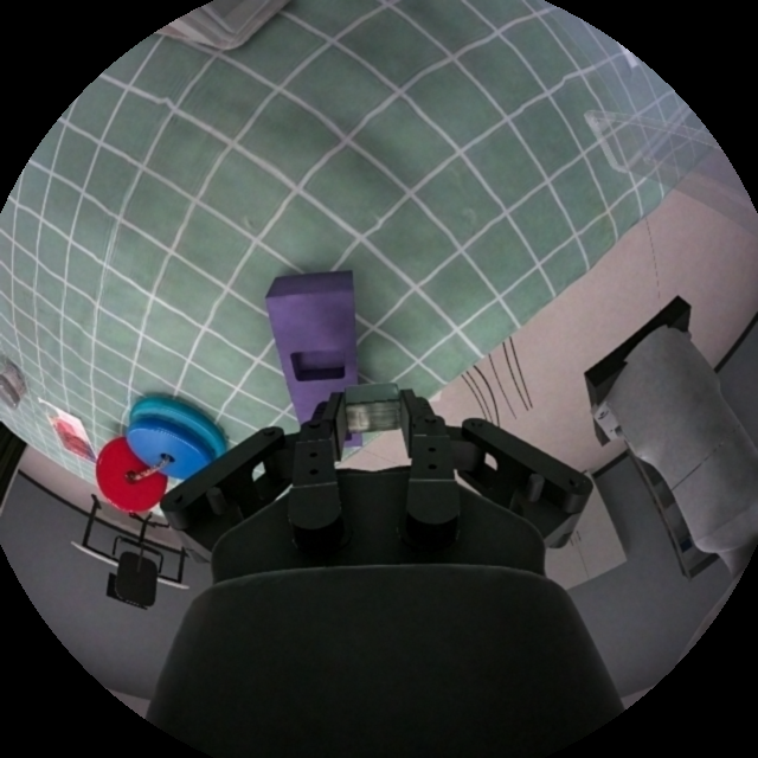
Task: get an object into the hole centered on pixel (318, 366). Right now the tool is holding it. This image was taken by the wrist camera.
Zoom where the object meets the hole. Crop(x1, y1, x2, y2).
crop(240, 240, 480, 480)
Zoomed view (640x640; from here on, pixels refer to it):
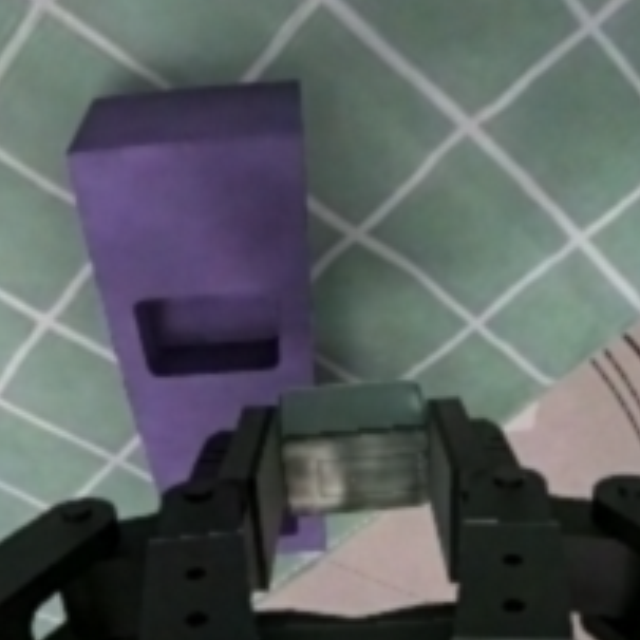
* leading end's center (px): (351, 421)
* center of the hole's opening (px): (208, 336)
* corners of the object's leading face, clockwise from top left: (277, 386), (418, 374), (419, 454), (288, 465)
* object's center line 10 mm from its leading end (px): (354, 449)
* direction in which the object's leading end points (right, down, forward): [-0.08, -0.53, 0.84]
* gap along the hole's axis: 19.9 mm
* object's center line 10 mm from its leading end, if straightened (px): (355, 455)
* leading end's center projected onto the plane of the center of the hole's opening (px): (343, 362)

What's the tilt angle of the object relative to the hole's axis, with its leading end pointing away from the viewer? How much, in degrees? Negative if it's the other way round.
11

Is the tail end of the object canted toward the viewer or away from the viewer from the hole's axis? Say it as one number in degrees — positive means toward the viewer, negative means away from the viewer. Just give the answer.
11

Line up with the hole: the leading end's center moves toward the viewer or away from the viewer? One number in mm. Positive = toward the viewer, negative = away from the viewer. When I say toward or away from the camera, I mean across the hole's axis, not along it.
9.2

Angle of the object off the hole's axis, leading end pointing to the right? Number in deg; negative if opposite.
2

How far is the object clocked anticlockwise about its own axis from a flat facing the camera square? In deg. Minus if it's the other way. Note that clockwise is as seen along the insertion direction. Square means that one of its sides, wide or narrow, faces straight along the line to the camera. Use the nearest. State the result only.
-1

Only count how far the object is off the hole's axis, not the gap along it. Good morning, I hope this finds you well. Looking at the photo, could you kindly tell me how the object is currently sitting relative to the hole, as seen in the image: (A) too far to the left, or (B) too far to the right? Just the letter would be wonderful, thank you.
B
